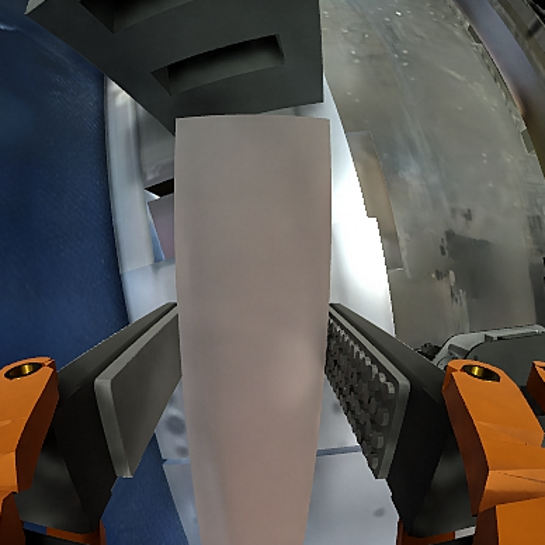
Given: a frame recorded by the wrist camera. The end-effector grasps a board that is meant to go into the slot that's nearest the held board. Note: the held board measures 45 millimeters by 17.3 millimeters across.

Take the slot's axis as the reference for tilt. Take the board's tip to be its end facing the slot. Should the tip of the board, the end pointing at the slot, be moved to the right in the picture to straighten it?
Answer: No

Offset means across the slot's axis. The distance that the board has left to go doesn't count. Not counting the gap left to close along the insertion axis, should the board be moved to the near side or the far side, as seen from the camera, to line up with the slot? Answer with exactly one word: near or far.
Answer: far

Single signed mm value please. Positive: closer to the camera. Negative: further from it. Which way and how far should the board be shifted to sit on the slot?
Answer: -2

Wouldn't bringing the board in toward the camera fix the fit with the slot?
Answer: No

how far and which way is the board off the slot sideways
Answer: 6 mm right

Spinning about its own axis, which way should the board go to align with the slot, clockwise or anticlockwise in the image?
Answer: It should go anticlockwise.

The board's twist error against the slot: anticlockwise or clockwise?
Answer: The twist error is clockwise.

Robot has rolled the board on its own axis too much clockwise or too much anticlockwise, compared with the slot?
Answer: clockwise

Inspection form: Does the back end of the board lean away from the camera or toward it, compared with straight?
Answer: The back end leans 8° away from the camera.

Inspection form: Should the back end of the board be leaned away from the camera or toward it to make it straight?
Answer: The back end should be leaned 8° toward the camera.
